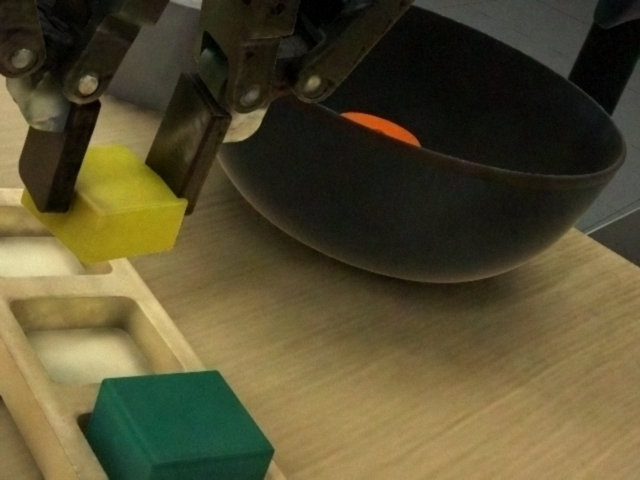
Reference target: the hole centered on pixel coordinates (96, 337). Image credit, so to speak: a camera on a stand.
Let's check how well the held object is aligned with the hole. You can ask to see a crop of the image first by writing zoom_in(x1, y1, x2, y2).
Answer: zoom_in(0, 110, 300, 410)
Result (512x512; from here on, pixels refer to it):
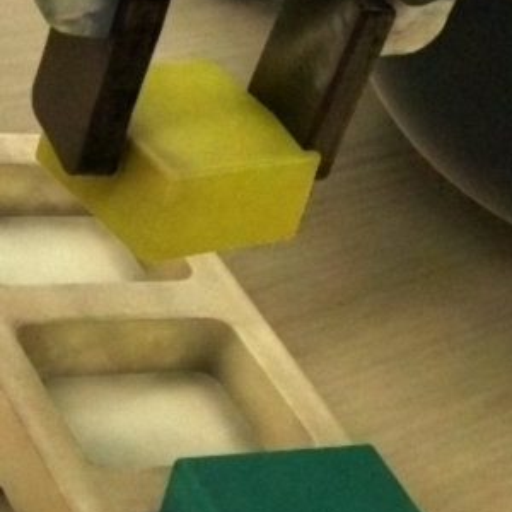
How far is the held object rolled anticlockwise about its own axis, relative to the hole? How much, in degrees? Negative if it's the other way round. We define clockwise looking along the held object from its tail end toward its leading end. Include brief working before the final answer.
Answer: Across its leading end, its midline runs from [85, 211] to [238, 188]
Matched to the hole, that would run from [74, 198] to [249, 200]
So it's rolled about 14° anticlockwise
So: 14
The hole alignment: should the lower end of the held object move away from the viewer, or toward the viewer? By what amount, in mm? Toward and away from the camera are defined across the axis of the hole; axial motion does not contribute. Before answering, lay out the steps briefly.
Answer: Leading end at [164, 199], hole at [165, 388]
Gap along the axis ≈ 23.6 mm
Pushed straight in, it lands at [132, 317]
Its miss has a component of 60.2 px away from the viewer
Scale that way ≈ 3.24 px/mm
Offset = 60.2 / 3.24 = 18.6 mm
So: 18.6 mm toward
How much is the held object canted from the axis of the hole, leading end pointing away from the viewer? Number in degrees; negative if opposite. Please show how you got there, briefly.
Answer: If it were straight, the held object would be seen about 62° from end-on
It's seen about 61° from end-on
Its tail end leans 62 - 61 = 1° toward the viewer, so its leading end points away from the viewer
So: 1
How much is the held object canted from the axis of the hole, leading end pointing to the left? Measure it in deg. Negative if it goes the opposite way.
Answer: 1
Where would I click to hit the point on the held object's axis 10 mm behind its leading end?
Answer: [180, 148]
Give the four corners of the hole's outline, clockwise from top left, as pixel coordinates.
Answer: [8, 324], [227, 316], [323, 453], [93, 471]
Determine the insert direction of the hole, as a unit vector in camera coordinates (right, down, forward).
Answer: [-0.31, 0.84, 0.44]
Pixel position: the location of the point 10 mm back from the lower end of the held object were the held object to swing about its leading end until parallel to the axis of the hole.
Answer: [179, 147]
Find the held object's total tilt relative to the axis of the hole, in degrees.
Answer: 2
